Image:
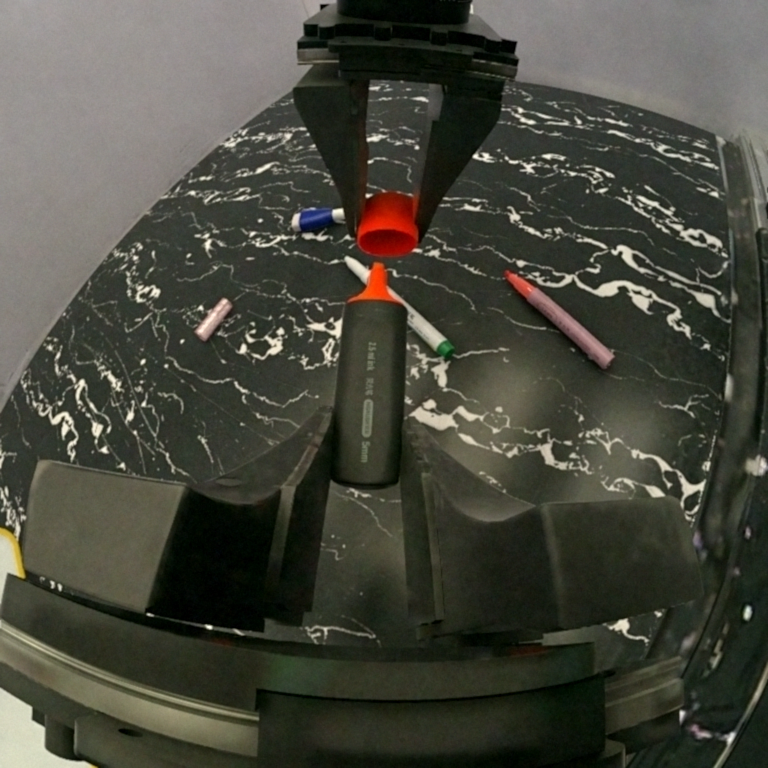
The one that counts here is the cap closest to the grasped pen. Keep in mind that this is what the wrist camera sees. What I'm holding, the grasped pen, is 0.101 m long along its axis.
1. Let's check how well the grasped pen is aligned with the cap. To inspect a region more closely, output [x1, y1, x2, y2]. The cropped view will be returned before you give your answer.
[330, 210, 470, 350]
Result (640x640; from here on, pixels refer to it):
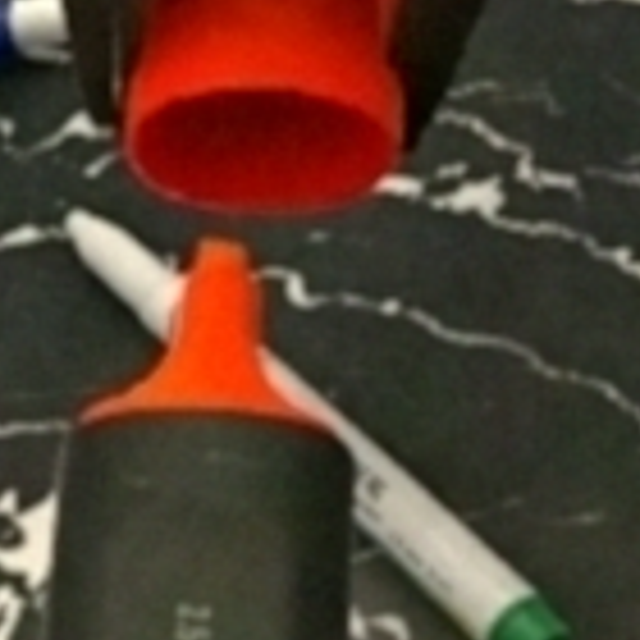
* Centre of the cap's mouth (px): (262, 150)
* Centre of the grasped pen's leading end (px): (223, 241)
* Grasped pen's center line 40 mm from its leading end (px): (199, 575)
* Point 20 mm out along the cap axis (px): (253, 291)
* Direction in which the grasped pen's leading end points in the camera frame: [0.05, -0.91, 0.42]
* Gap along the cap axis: 2.9 mm
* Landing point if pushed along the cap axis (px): (225, 221)
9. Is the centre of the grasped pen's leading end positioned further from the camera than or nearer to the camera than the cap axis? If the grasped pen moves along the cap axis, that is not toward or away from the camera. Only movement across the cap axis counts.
Further
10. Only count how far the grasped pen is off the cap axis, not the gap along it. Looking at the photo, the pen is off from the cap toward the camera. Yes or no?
No
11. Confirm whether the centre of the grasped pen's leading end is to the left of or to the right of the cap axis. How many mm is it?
Left, 3.2 mm
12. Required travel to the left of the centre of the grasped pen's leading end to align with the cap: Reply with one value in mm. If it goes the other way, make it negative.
-3.2
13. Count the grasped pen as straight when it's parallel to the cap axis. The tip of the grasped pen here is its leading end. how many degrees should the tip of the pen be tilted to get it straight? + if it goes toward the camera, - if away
-4.6°
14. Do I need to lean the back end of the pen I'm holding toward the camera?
Yes.
